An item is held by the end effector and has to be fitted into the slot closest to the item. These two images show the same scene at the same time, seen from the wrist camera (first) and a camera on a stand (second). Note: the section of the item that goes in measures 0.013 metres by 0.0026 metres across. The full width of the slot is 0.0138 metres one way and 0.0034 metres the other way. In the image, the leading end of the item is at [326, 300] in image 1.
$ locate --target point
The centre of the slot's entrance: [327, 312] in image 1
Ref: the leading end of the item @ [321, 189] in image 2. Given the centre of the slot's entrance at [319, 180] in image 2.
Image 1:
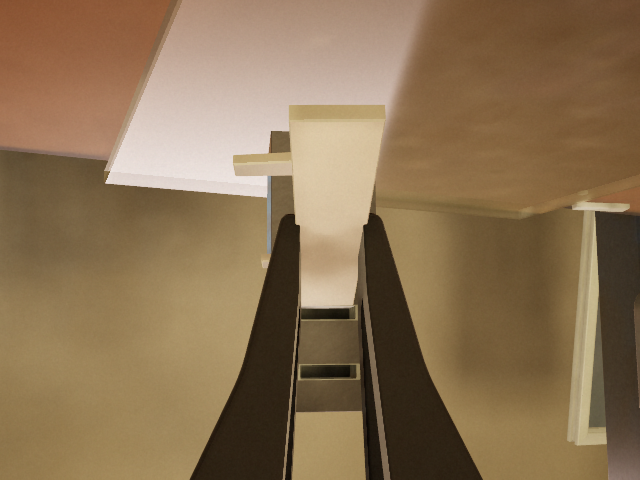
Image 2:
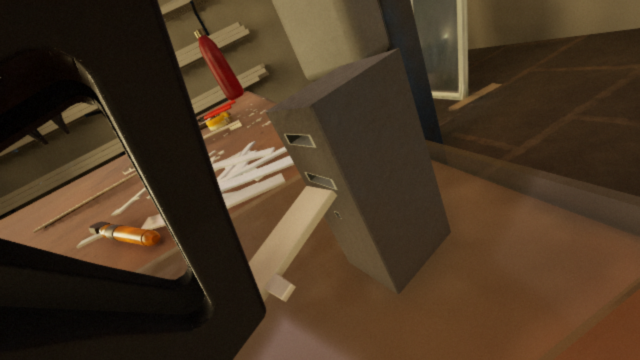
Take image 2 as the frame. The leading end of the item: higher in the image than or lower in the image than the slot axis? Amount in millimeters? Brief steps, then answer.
Leading end at [321, 189], slot at [319, 180]
Gap along the axis ≈ 1.2 mm
Pushed straight in, it lands at [324, 187]
Its miss has a component of 8.4 px down in the image
Scale that way ≈ 3.22 px/mm
Offset = 8.4 / 3.22 = 2.6 mm
Final answer: 2.6 mm lower
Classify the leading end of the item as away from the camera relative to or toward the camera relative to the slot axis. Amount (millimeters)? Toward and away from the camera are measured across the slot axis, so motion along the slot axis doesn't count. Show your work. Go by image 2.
Leading end at [321, 189], slot at [319, 180]
Gap along the axis ≈ 1.2 mm
Pushed straight in, it lands at [324, 187]
Its miss has a component of 1.3 px away from the camera
Scale that way ≈ 1.17 px/mm
Offset = 1.3 / 1.17 = 1.1 mm
Final answer: 1.1 mm away
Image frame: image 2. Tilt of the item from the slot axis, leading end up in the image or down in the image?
up
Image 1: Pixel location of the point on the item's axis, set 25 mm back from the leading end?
[327, 265]
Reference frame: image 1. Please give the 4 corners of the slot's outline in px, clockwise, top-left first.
[299, 305], [355, 305], [355, 319], [300, 319]
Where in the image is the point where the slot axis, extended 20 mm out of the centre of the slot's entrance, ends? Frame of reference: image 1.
[338, 307]
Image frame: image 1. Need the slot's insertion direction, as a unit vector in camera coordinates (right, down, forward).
[-0.10, 0.15, 0.98]
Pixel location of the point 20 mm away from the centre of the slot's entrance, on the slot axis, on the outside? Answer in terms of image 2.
[267, 221]
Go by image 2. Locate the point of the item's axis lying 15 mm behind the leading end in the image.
[292, 229]
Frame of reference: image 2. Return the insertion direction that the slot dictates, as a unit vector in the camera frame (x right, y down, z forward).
[0.73, -0.58, 0.37]
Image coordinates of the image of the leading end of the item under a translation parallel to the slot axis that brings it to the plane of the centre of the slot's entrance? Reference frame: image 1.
[326, 301]
